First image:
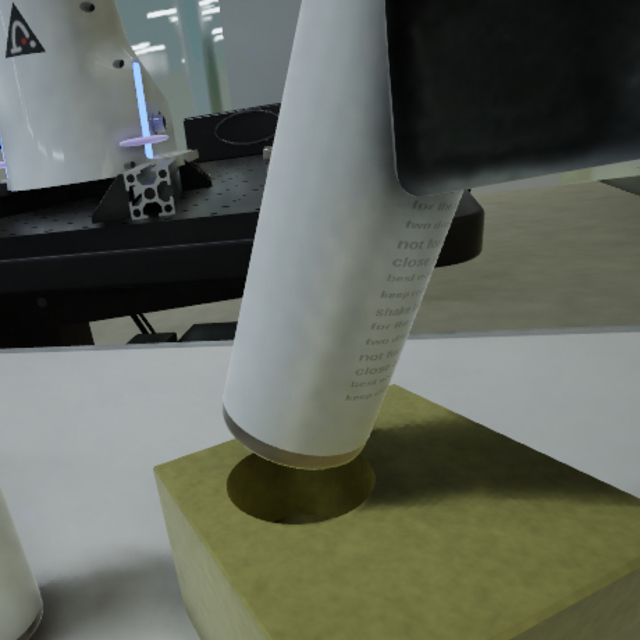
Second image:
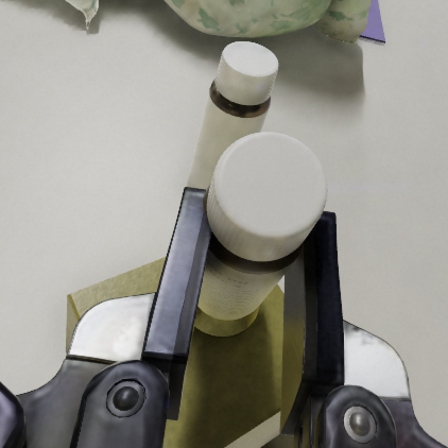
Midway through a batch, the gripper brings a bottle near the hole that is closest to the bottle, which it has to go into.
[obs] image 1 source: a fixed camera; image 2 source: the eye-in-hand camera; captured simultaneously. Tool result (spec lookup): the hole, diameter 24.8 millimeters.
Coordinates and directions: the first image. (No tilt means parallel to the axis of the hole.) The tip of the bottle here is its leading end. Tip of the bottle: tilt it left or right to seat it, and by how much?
Right by 18°

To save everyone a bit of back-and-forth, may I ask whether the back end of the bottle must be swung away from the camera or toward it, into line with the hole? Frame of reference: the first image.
Away

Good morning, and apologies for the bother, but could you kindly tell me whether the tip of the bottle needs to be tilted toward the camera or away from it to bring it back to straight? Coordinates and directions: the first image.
Toward
